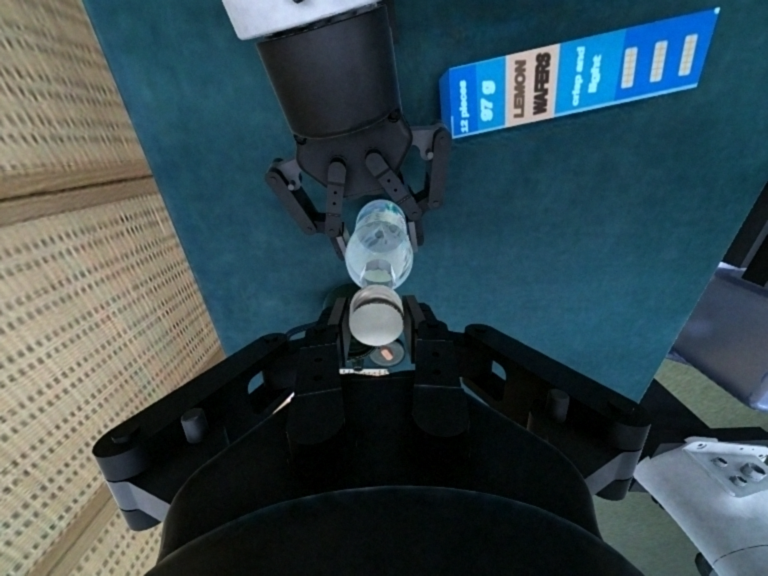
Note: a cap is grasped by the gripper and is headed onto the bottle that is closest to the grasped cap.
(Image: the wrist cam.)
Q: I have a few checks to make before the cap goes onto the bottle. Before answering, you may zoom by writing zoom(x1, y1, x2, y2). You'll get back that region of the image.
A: zoom(310, 230, 410, 330)
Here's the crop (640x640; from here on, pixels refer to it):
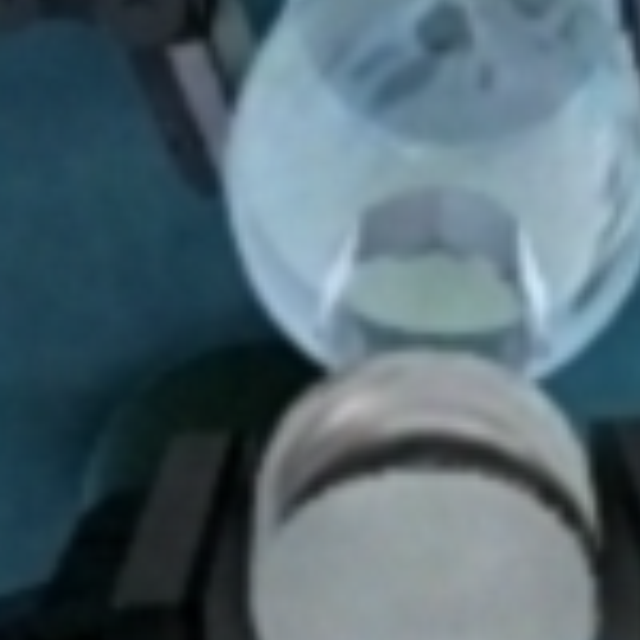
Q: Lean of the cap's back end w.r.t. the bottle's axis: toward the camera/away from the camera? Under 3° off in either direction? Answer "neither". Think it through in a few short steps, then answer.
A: If it were straight, the cap would be seen about 32° from end-on
It's seen about 33° from end-on
Its back end leans 33 - 32 = 1° away from the camera, so its leading end points toward the camera
Final answer: neither
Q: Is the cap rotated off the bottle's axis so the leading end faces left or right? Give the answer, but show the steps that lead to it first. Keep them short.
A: Leading end at [423, 487]
10 mm back along its center line: [426, 549]
If it were straight, that would be at [419, 547]
The difference has a component of 6.9 px right
At about 11.29 px/mm, that's 6.9 / 11.29 = 0.6 mm
Its back end leans asin(0.6 / 10) = 3° that way, so its leading end points left
Final answer: Left
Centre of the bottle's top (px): [433, 346]
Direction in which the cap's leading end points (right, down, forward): [-0.05, -0.49, 0.87]
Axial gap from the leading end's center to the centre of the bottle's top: 31.5 mm
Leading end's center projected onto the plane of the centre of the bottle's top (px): [433, 333]
